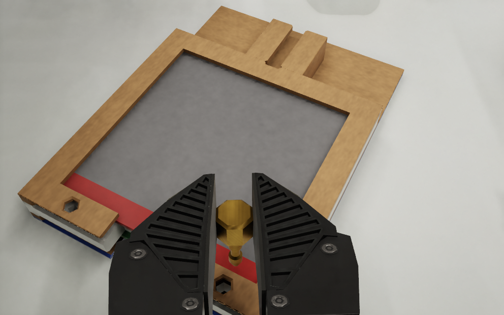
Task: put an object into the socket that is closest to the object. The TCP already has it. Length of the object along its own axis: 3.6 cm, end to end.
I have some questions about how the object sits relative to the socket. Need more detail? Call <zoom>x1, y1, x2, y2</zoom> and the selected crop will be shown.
<zoom>210, 215, 310, 315</zoom>
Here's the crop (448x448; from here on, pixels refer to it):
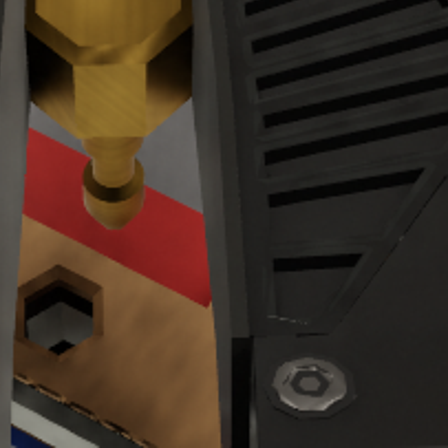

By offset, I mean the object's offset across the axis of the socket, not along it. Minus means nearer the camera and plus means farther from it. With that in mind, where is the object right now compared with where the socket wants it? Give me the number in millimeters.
+6 mm

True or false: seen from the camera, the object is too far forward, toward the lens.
False

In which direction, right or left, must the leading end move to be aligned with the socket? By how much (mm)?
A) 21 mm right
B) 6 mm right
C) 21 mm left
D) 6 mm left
D

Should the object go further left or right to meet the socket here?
left

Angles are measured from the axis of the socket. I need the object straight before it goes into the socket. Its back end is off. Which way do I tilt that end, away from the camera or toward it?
Toward the camera.

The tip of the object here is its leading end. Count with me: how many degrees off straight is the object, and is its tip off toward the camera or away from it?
9 degrees, toward the camera.
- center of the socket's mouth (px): (58, 312)
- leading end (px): (114, 220)
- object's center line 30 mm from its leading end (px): (109, 33)
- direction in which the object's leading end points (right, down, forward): [-0.01, 0.71, 0.70]
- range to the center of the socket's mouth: 23.0 cm
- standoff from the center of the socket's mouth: 8 mm
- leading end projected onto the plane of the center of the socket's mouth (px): (115, 253)
